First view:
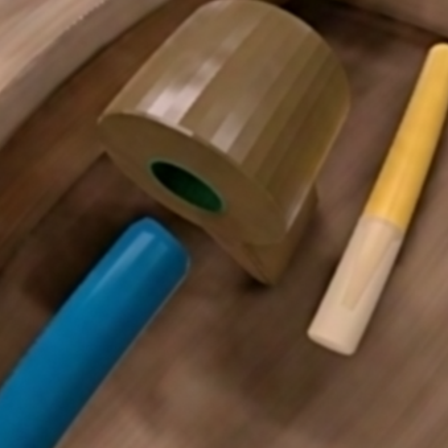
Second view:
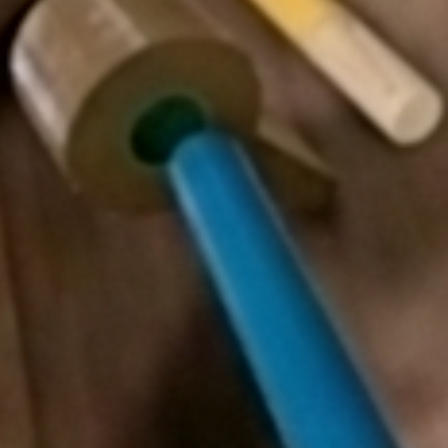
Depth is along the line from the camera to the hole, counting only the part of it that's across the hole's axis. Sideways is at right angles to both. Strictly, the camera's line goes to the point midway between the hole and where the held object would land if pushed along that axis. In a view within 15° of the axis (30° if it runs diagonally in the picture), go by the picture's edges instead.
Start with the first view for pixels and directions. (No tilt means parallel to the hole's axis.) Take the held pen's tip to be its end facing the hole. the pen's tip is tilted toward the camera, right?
no
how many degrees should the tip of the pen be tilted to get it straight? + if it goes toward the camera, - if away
+5°
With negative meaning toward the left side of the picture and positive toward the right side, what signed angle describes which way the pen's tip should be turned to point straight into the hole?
-10°
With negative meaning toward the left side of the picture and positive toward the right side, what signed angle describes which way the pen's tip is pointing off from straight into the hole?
+10°
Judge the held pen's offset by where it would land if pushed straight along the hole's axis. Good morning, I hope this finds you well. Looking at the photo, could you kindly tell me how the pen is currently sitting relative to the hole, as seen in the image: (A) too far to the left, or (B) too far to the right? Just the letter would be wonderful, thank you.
B
